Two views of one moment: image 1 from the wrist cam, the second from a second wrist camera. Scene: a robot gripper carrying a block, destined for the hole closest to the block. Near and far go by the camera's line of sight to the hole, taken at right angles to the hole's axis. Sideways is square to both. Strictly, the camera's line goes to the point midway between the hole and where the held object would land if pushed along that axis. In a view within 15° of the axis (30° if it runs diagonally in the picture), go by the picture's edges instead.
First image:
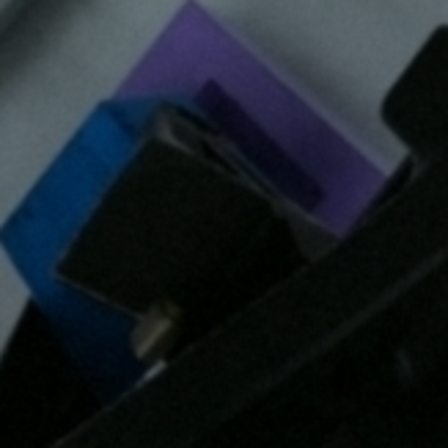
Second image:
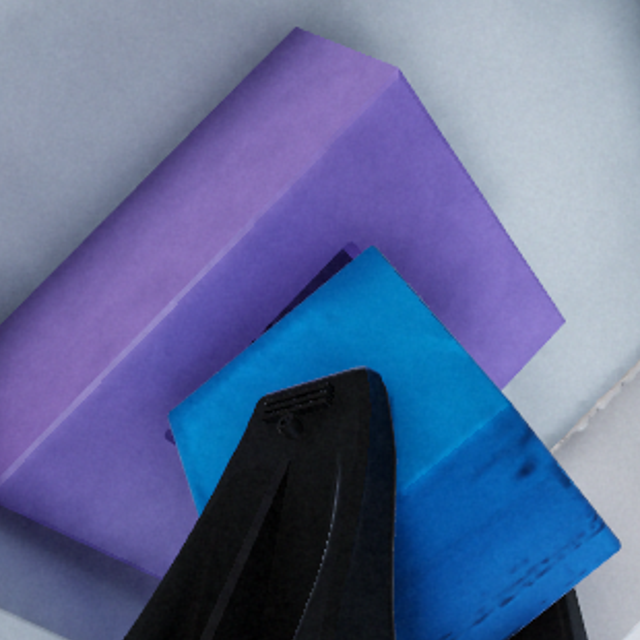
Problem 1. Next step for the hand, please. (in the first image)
Tilt the block's rear end 9° toward the top of the picture and 3° further from the camera, pivoting on its leading end. Move the block 1.8 mm toward the top of the picture and 6.3 mm nearer to the camera. Then push it straight in.
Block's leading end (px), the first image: (186, 200)
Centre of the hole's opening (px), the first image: (213, 189)
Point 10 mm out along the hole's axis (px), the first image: (199, 191)
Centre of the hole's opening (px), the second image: (330, 400)
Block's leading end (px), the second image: (339, 397)
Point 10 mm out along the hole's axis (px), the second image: (355, 426)
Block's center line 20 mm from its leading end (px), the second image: (379, 463)
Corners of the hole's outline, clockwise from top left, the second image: (351, 239), (467, 371), (313, 534), (161, 436)
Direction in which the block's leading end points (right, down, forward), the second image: [-0.38, -0.51, 0.77]
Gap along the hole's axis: 7.5 mm
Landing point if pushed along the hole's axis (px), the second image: (321, 378)
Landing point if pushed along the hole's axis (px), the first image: (197, 198)
